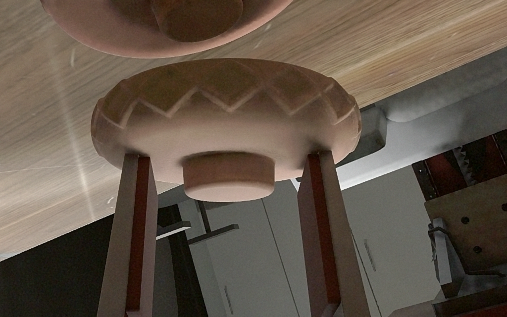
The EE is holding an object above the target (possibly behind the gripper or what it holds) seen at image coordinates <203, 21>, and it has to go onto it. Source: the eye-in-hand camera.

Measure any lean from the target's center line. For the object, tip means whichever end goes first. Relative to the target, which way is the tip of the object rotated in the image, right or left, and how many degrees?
Right, 15.0 degrees
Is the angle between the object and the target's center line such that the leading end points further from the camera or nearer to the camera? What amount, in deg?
1.8° further
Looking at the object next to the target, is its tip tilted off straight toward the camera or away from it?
Its tip is tilted off away from the camera.
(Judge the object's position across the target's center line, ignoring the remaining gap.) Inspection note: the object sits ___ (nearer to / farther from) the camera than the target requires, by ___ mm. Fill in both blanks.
Farther from, 7 mm
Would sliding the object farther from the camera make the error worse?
Yes
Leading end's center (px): x=227, y=107
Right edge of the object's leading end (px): x=346, y=100
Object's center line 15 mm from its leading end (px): x=228, y=156
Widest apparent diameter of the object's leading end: 242 px
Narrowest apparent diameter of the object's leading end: 88 px
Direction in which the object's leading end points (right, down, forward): [-0.04, -0.97, 0.26]
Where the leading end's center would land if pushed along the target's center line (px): x=204, y=33
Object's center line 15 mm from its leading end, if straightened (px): x=242, y=154
